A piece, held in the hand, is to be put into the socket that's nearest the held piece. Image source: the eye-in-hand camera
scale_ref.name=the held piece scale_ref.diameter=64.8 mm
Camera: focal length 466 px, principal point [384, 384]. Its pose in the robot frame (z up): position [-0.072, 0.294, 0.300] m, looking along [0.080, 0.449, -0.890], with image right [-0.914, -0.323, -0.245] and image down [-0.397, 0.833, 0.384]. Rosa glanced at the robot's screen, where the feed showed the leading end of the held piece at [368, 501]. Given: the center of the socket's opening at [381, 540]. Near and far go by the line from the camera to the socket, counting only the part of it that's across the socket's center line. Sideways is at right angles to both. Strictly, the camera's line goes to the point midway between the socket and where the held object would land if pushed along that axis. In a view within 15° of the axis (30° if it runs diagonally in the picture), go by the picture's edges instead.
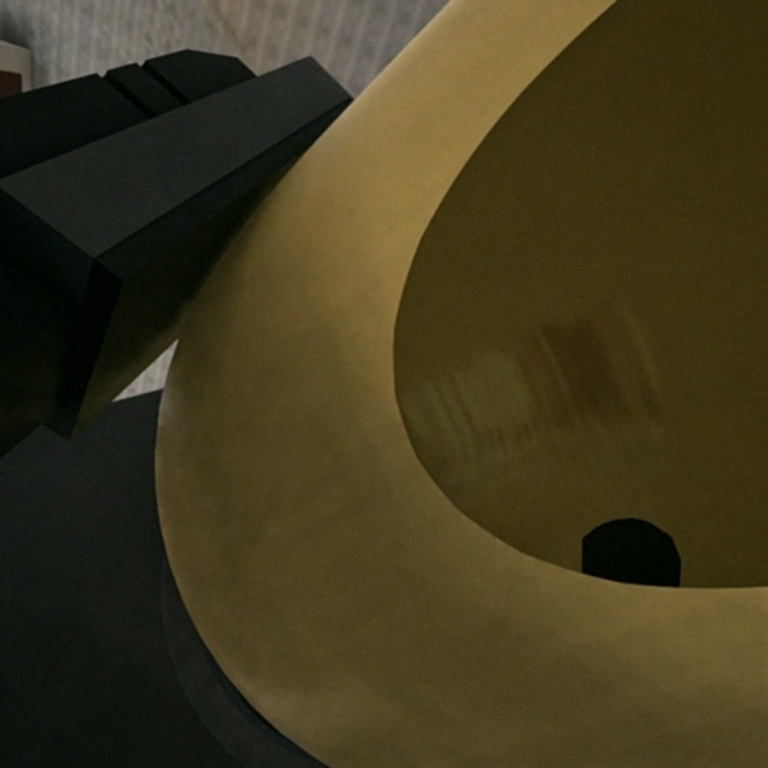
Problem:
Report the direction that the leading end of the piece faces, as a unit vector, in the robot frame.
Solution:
[0.24, 0.84, -0.48]
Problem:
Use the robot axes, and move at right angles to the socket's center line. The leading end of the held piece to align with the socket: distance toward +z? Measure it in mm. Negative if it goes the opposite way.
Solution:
+2
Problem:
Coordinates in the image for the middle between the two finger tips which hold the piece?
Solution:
[502, 345]
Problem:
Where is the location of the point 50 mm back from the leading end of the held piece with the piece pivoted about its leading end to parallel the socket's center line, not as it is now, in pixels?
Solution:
[453, 291]
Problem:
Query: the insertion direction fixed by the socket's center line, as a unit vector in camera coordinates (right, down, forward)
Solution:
[-0.18, 0.57, 0.80]
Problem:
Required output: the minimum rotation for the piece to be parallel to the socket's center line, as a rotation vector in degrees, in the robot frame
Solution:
[3, 6, 12]
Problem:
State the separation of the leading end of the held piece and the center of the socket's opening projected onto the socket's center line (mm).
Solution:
10 mm
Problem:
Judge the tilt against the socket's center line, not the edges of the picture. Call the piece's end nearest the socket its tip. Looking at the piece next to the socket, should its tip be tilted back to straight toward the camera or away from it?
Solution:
Its tip should be tilted back toward the camera.
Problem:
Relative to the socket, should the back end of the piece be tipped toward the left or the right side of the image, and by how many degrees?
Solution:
Toward the left side, 14 degrees
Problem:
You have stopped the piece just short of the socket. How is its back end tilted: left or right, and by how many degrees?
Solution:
Right, 14°
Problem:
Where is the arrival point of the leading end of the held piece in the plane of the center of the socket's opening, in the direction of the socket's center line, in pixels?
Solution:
[360, 520]
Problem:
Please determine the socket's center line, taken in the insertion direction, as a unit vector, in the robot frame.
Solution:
[0.00, 0.89, -0.45]
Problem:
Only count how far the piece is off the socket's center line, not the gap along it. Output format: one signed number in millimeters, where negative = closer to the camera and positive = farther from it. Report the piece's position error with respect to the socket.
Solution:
2
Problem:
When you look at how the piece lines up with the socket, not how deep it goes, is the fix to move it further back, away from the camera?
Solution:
No
